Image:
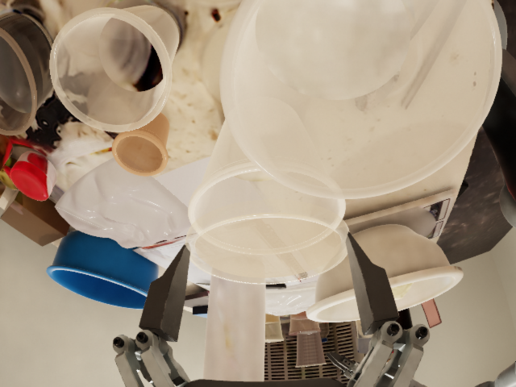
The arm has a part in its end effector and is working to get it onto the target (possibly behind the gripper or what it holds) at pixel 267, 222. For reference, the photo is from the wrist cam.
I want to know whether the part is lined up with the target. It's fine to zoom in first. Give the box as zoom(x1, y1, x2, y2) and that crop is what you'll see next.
zoom(80, 0, 390, 310)
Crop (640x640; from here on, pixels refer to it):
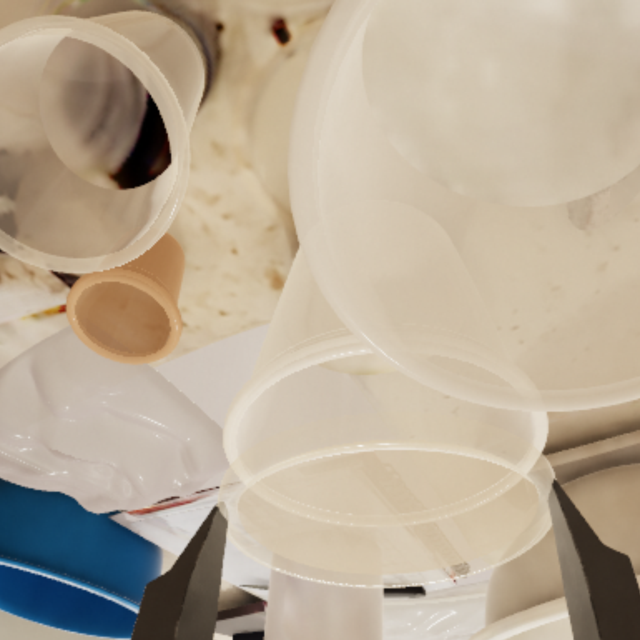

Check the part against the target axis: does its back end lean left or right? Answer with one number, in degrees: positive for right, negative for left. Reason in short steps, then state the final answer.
Leading end at [388, 513]
10 mm back along its center line: [389, 542]
If it were straight, that would be at [389, 542]
The difference has a component of 0.5 px left
At about 3.24 px/mm, that's 0.5 / 3.24 = 0.2 mm
Its back end leans asin(0.2 / 10) = 1° that way, so its leading end points right
So: -1
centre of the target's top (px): [387, 459]
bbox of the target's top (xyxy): [222, 342, 548, 528]
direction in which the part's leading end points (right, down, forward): [-0.01, -0.78, 0.63]
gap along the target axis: 20.0 mm
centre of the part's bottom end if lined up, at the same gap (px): [389, 512]
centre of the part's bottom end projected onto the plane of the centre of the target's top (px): [385, 460]
